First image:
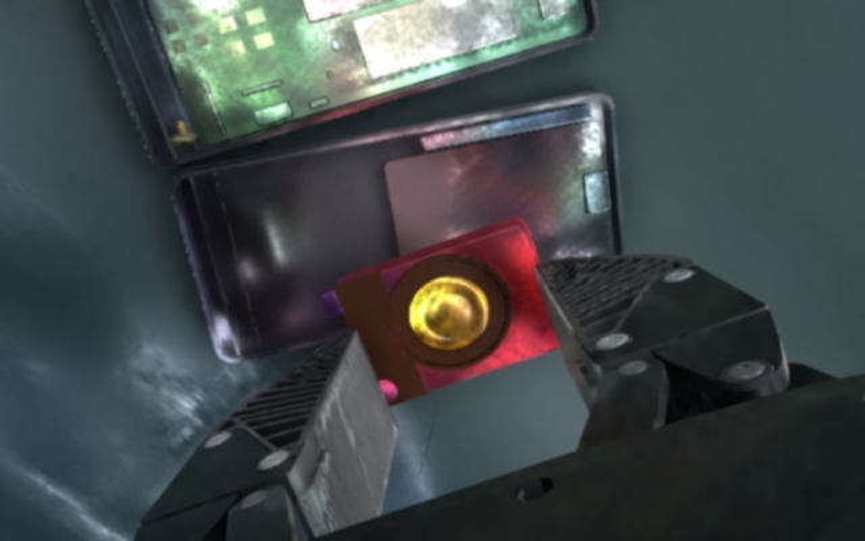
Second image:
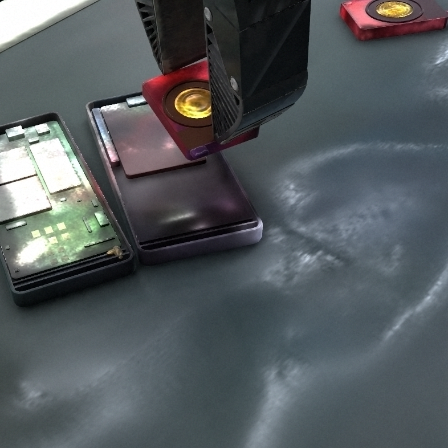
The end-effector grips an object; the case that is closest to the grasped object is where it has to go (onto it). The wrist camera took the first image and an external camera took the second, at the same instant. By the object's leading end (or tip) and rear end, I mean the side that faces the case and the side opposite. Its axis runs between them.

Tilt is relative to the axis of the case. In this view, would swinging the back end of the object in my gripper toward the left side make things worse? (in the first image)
Yes

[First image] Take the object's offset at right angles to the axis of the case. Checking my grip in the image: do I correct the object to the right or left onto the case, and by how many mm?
Left, 5.8 mm

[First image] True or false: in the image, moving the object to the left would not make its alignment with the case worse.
True

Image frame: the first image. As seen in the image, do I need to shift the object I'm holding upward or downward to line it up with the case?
upward

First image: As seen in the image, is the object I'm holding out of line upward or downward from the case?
downward

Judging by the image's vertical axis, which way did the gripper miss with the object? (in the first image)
Down

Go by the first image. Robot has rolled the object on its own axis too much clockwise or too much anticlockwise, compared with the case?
anticlockwise

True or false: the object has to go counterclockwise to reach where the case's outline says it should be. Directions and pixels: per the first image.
False.

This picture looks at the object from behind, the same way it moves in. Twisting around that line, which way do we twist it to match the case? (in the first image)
Clockwise.
